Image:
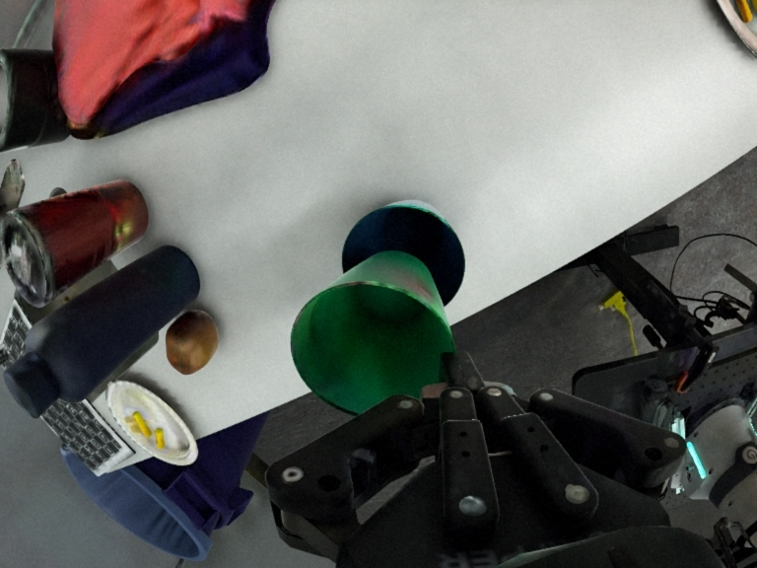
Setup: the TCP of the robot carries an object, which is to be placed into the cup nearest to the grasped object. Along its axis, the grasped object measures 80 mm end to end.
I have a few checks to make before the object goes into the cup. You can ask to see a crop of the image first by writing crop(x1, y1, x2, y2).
crop(260, 160, 530, 430)
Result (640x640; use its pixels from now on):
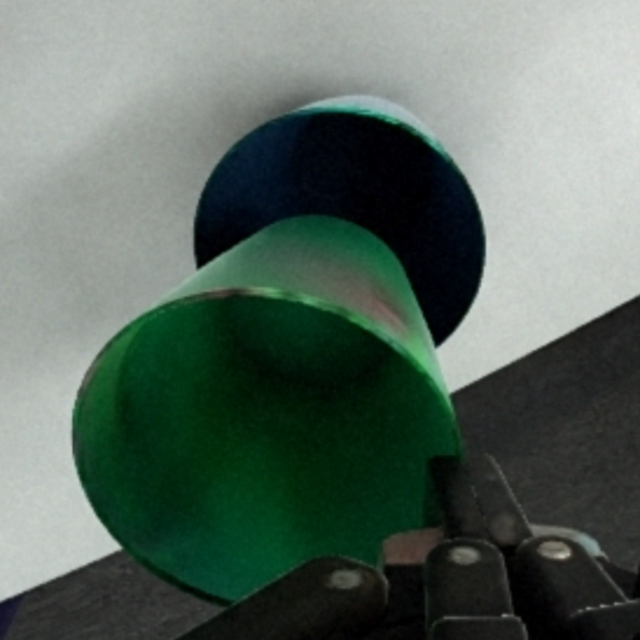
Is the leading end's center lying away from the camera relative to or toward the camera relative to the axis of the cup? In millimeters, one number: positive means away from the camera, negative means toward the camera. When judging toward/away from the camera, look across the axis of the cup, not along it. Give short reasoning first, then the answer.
Leading end at (317, 304), cup at (337, 252)
Gap along the axis ≈ 0.8 mm
Pushed straight in, it lands at (317, 303)
Its miss has a component of 54.6 px away from the camera
Scale that way ≈ 3.35 px/mm
Offset = 54.6 / 3.35 = 16.3 mm
=> 16.3
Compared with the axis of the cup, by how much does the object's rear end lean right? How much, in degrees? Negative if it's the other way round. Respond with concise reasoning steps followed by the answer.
Leading end at (317, 304)
50 mm back along its center line: (289, 398)
If it were straight, that would be at (290, 400)
The difference has a component of 1.3 px left
At about 4.45 px/mm, that's 1.3 / 4.45 = 0.3 mm
Its rear end leans asin(0.3 / 50) = 0° that way
=> 0
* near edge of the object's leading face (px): (340, 217)
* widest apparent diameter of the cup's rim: 285 px
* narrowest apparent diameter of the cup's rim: 262 px
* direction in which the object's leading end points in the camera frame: [0.16, -0.41, 0.90]
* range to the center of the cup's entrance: 23.8 cm
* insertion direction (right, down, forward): [0.16, -0.42, 0.89]
